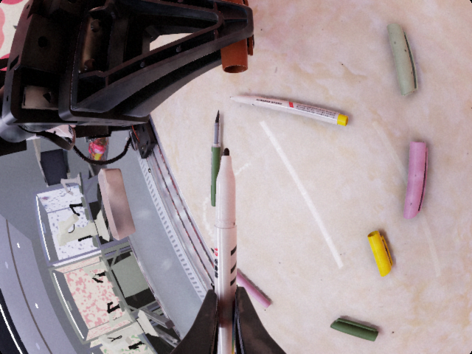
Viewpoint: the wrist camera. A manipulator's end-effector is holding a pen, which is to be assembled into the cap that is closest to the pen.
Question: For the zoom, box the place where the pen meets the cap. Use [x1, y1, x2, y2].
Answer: [100, 30, 310, 240]
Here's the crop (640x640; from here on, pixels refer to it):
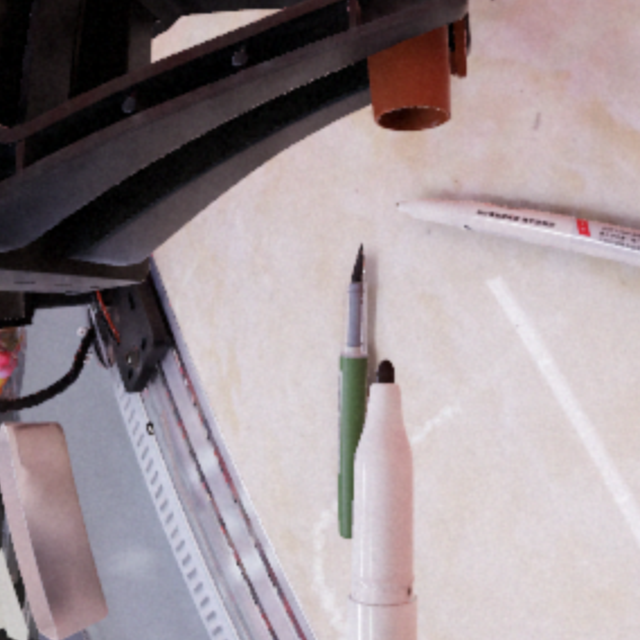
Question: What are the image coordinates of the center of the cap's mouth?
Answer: (412, 119)
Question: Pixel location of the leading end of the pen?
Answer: (386, 359)
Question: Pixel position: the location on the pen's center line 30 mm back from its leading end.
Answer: (383, 576)
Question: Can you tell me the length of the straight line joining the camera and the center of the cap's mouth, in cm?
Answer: 8.8 cm
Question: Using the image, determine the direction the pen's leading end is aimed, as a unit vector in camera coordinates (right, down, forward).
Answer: [0.02, -1.00, -0.03]
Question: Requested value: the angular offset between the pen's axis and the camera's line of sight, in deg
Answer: 83°
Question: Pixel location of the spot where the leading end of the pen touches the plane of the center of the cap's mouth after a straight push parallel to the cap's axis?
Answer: (371, 126)
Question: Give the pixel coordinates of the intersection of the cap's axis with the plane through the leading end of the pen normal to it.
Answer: (428, 356)
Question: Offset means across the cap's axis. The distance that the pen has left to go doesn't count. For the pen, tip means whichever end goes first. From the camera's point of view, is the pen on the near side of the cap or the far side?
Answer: The far side.
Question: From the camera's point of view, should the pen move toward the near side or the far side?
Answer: Toward the near side.
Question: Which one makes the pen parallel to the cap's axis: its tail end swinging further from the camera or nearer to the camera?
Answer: further
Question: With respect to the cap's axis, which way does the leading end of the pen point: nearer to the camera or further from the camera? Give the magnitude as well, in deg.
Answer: further, 8°
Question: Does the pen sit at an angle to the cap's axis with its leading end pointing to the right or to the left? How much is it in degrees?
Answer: right, 5°
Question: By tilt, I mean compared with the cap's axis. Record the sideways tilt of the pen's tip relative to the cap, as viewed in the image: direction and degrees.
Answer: Right, 5°
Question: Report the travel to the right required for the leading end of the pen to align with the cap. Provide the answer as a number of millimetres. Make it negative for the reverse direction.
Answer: 5.8
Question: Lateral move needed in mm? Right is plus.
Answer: 5.8 mm
